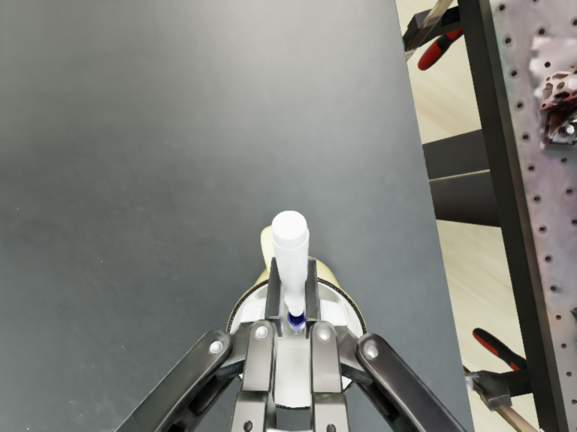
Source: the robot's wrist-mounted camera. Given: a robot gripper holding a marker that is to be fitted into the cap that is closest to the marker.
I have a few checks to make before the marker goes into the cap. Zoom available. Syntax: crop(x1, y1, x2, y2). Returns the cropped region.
crop(240, 260, 340, 360)
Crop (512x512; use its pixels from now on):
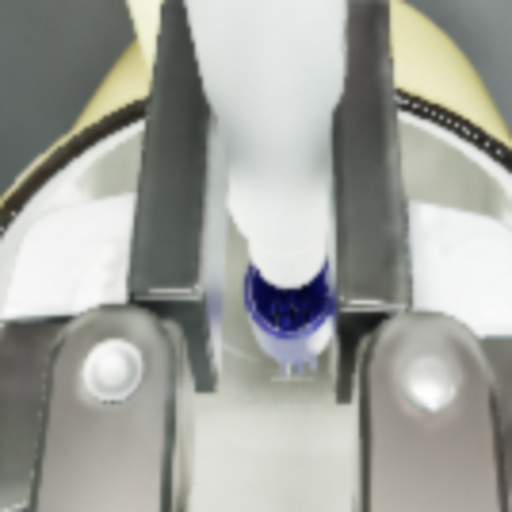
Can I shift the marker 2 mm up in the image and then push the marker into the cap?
Not yet. That move goes the wrong way. Move the marker 2 mm down in the image. Then guide it straight in.
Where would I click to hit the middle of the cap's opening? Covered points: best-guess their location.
(289, 288)
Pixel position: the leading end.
(288, 247)
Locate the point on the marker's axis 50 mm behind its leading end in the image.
(279, 146)
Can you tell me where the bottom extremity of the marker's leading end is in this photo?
(288, 288)
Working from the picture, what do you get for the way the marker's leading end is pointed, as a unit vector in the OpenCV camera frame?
[0.05, 0.58, 0.81]
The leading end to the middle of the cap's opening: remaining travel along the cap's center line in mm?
Hard to tell from nearly end-on: about 9 to 31 mm. A side view would help.
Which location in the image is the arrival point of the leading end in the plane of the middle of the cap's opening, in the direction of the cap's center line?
(291, 276)
